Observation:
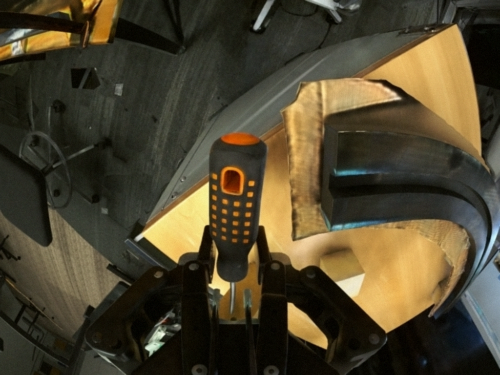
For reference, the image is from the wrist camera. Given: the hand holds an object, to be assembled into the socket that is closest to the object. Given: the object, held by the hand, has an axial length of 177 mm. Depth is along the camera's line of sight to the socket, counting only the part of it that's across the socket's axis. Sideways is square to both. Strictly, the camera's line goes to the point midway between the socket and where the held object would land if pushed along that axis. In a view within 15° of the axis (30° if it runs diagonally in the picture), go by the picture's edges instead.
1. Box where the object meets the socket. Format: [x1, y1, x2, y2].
[180, 275, 280, 375]
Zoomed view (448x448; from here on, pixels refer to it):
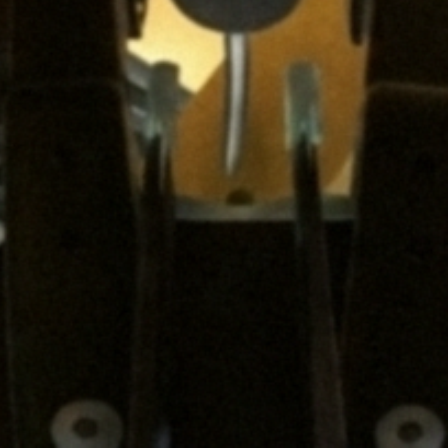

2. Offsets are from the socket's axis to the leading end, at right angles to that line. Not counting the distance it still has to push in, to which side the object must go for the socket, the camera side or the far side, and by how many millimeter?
To the camera side, 5.6 mm.

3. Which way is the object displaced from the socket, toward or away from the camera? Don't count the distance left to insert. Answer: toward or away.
away
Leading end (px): x=230, y=176
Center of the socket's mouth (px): x=240, y=200
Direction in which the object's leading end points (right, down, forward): [-0.08, 0.87, 0.48]
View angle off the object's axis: 27.1°
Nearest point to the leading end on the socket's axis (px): x=237, y=196
